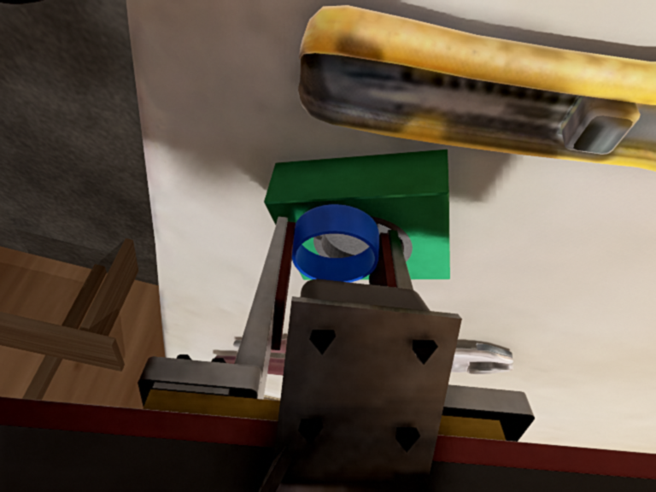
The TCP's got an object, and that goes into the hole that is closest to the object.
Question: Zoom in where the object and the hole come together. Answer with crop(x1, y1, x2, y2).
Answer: crop(250, 80, 480, 310)
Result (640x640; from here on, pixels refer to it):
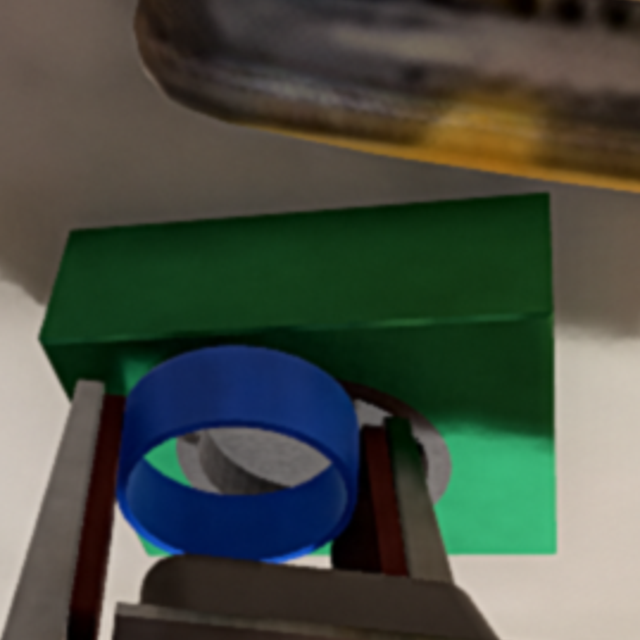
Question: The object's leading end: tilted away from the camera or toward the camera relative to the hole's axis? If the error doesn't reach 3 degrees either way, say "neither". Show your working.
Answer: Leading end at (238, 429)
10 mm back along its center line: (236, 486)
If it were straight, that would be at (229, 488)
The difference has a component of 2.9 px toward the camera
At about 4.22 px/mm, that's 2.9 / 4.22 = 0.7 mm
Its back end leans asin(0.7 / 10) = 4° that way, so its leading end points away from the camera
Answer: Away
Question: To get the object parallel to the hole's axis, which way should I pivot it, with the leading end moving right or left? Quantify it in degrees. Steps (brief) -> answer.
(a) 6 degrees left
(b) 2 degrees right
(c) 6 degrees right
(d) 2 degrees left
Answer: Leading end at (238, 429)
10 mm back along its center line: (236, 486)
If it were straight, that would be at (229, 488)
The difference has a component of 7.4 px right
At about 7.52 px/mm, that's 7.4 / 7.52 = 1.0 mm
Its back end leans asin(1.0 / 10) = 6° that way, so its leading end points left
Answer: c
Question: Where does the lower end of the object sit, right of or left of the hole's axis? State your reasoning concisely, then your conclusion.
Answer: Leading end at (238, 429), hole at (311, 464)
Gap along the axis ≈ 8.2 mm
Pushed straight in, it lands at (245, 383)
Its miss has a component of 76.1 px left
Scale that way ≈ 6.79 px/mm
Offset = 76.1 / 6.79 = 11.2 mm
Answer: Left
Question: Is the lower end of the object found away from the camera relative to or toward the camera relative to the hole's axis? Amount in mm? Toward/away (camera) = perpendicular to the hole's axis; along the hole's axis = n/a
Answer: Toward, 17.4 mm
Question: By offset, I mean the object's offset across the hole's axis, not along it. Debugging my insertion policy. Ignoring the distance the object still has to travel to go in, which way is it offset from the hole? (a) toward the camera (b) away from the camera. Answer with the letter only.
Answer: a
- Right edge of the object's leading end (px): (358, 436)
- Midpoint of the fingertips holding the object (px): (232, 474)
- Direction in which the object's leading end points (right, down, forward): [0.04, -0.77, 0.63]
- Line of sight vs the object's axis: 49 degrees
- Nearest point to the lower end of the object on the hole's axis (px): (306, 508)
